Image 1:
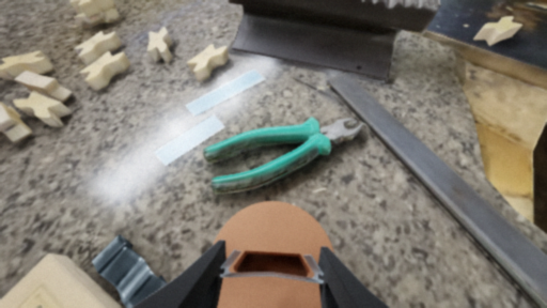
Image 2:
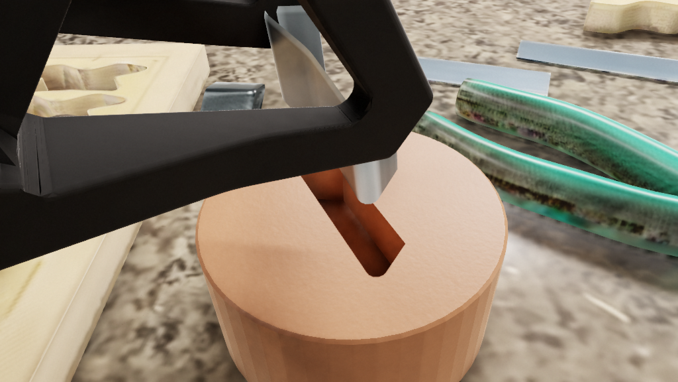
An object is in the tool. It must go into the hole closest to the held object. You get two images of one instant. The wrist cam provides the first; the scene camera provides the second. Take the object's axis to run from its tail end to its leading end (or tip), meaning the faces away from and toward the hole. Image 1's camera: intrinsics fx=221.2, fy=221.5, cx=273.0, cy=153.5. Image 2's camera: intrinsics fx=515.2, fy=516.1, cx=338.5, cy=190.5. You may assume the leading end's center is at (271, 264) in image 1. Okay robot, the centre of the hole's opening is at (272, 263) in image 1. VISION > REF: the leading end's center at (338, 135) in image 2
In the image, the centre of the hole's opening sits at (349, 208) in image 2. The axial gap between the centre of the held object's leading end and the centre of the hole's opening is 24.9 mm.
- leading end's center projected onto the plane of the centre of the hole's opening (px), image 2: (342, 212)
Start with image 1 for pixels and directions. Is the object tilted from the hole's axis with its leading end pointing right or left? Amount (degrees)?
left, 1 degree
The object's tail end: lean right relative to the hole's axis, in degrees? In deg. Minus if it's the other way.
1
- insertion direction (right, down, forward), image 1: [0.01, 0.51, 0.86]
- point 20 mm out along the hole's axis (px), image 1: (271, 260)
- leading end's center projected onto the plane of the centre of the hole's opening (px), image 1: (272, 267)
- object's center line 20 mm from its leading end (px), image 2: (327, 60)
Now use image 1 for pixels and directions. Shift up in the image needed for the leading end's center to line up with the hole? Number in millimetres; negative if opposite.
2.6
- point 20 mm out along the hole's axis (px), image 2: (347, 147)
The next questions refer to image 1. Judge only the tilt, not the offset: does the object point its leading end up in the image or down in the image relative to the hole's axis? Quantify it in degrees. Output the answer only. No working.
up, 6 degrees
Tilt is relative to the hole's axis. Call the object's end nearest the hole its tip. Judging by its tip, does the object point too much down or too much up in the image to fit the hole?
up
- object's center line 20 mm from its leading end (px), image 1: (271, 265)
